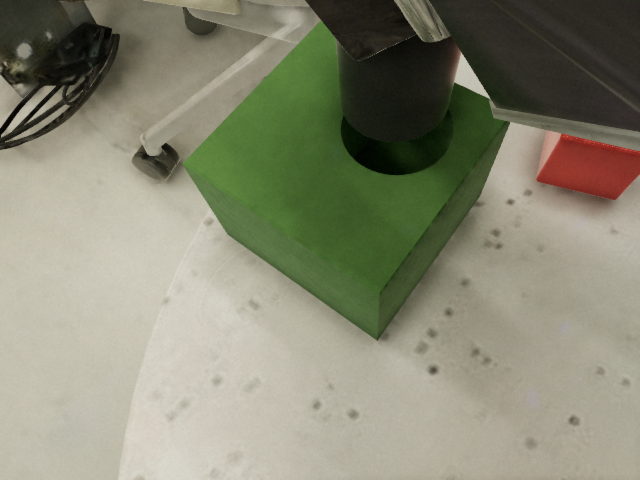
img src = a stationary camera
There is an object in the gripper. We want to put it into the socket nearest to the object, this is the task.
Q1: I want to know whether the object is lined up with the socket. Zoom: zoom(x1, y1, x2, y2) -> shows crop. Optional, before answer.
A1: zoom(290, 0, 540, 250)
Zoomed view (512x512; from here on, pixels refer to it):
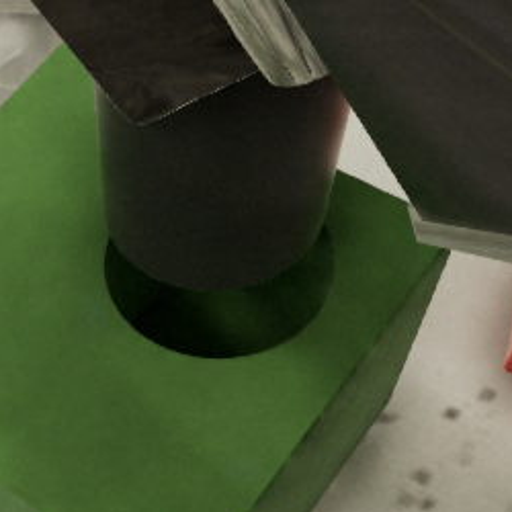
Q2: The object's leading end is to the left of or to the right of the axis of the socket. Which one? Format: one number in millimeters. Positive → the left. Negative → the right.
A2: +1.3
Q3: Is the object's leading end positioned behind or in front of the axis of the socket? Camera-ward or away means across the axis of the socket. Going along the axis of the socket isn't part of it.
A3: behind
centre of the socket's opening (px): x=218, y=260
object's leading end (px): x=212, y=206
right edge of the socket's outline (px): x=335, y=264
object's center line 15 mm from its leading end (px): x=218, y=126
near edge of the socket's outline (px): x=211, y=358
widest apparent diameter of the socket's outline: 231 px
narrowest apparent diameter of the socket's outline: 186 px
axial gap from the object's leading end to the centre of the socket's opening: 3.0 mm
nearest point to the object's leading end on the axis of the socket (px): x=219, y=247
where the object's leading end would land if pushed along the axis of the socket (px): x=211, y=220
